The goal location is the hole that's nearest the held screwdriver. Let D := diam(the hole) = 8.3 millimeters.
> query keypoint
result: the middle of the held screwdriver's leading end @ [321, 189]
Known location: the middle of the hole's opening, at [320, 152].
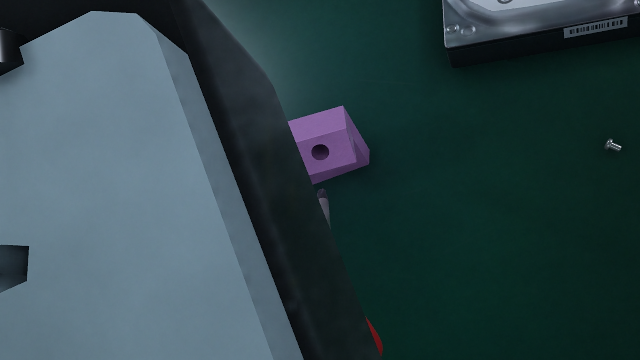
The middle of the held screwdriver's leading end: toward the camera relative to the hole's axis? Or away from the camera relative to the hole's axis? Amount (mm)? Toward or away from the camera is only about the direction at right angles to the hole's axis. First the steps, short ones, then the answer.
Leading end at [321, 189], hole at [320, 152]
Gap along the axis ≈ 21.9 mm
Pushed straight in, it lands at [320, 167]
Its miss has a component of 14.9 px away from the camera
Scale that way ≈ 1.95 px/mm
Offset = 14.9 / 1.95 = 7.6 mm
Answer: 7.6 mm away
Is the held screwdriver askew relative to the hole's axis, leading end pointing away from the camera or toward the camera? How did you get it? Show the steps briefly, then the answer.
Leading end at [321, 189]
10 mm back along its center line: [322, 199]
If it were straight, that would be at [322, 201]
The difference has a component of 2.0 px toward the camera
At about 2.07 px/mm, that's 2.0 / 2.07 = 1.0 mm
Its rear end leans asin(1.0 / 10) = 6° that way, so its leading end points away from the camera
Answer: away
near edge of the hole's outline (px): [319, 144]
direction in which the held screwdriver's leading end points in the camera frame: [-0.01, -0.38, 0.93]
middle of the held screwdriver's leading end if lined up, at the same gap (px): [321, 174]
